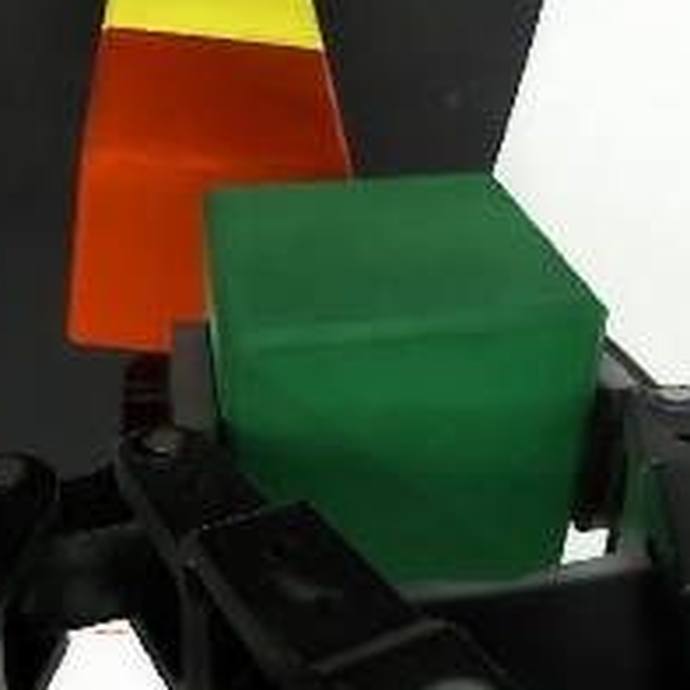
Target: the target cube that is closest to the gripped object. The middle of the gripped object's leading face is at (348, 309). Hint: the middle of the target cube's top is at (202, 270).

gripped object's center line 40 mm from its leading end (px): (399, 445)
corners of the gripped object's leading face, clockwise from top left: (202, 186), (494, 168), (471, 413), (208, 434)
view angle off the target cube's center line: 40°
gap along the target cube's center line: 20.0 mm
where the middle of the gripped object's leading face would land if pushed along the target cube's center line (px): (336, 237)
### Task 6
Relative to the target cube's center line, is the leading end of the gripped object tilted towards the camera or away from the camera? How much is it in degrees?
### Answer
away, 14°
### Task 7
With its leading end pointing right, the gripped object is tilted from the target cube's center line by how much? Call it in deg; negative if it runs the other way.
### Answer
-4
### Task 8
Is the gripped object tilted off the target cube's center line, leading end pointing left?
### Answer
yes
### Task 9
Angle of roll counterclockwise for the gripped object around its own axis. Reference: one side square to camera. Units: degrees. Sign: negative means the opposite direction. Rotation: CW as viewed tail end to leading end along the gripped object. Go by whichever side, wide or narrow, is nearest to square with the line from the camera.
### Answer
-20
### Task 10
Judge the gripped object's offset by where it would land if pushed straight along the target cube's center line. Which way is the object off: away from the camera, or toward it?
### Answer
toward
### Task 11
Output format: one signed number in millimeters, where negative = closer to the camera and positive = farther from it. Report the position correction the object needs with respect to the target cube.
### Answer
4.8
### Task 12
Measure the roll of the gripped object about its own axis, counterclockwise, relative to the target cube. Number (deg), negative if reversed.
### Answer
9
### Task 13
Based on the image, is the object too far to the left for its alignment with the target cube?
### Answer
No
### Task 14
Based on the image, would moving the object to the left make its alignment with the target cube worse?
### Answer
No
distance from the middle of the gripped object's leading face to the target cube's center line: 26.2 mm
